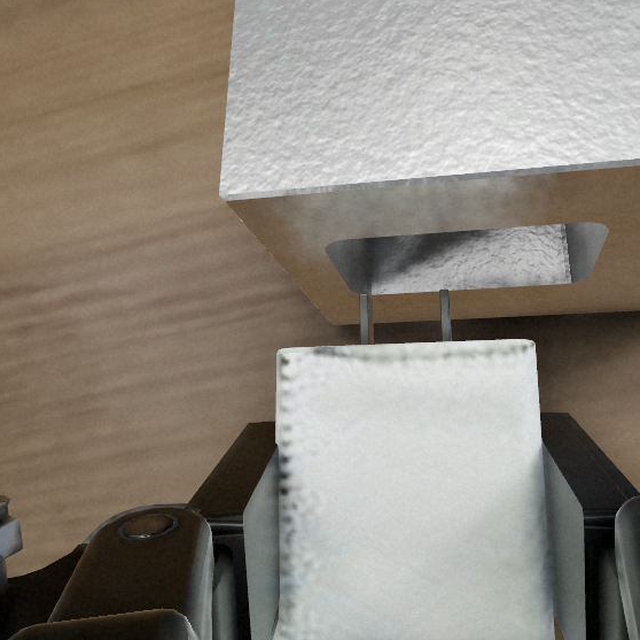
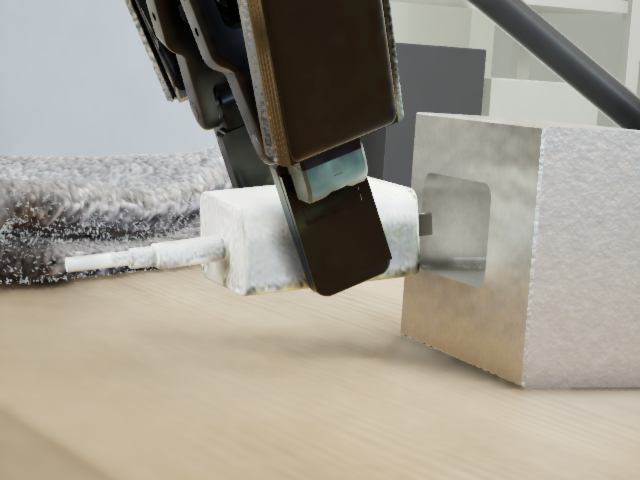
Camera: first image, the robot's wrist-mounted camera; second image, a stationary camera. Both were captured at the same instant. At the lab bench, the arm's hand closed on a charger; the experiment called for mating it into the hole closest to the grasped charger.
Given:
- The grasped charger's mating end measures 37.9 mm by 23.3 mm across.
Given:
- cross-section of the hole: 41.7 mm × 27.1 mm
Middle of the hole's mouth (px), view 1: (463, 263)
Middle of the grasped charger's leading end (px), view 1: (405, 293)
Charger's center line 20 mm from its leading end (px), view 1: (409, 421)
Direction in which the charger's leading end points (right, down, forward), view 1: [-0.02, -0.98, 0.21]
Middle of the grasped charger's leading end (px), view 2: (421, 220)
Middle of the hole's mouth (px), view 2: (453, 228)
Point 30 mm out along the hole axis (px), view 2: (348, 225)
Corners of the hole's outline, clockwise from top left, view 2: (424, 171), (492, 184), (483, 290), (417, 268)
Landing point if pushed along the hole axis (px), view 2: (438, 220)
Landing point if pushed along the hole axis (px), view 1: (404, 265)

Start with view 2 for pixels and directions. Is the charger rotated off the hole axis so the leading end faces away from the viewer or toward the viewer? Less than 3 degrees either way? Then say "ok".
ok

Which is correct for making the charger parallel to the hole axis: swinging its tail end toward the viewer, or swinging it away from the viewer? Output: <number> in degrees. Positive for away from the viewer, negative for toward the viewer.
-1.0

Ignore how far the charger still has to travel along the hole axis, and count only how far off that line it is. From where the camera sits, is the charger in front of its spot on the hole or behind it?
behind

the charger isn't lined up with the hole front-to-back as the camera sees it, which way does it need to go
forward, toward the camera

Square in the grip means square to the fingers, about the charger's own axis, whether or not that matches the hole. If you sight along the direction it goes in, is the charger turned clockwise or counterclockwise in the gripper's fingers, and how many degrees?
Counterclockwise, 5.7 degrees

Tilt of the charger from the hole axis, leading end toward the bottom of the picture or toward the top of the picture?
Up

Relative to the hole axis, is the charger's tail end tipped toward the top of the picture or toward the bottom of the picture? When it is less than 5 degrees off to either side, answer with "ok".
Down

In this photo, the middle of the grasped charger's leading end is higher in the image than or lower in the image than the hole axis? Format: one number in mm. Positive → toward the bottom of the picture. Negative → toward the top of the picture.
-1.8

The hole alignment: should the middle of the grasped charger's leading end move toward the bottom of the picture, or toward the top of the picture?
Down

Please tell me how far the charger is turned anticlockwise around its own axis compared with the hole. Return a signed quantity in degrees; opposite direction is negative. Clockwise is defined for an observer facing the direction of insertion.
-1.2
